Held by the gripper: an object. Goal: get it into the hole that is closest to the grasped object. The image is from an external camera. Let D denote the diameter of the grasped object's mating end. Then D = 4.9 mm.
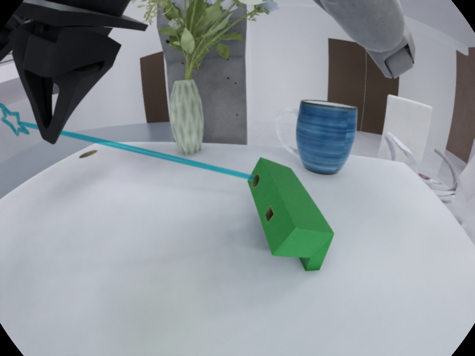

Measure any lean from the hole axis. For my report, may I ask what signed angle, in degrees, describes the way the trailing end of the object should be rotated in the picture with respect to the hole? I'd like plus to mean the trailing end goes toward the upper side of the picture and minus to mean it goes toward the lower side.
+3°
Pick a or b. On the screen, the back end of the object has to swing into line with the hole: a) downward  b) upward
b
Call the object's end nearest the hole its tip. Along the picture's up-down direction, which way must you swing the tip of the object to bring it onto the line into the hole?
Downward
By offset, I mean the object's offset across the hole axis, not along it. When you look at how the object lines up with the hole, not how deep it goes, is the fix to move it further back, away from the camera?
No
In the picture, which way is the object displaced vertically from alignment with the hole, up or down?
Up
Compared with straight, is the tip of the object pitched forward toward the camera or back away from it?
The tip is pitched forward toward the camera.
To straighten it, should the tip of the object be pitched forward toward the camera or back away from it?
The tip should be pitched back away from the camera.
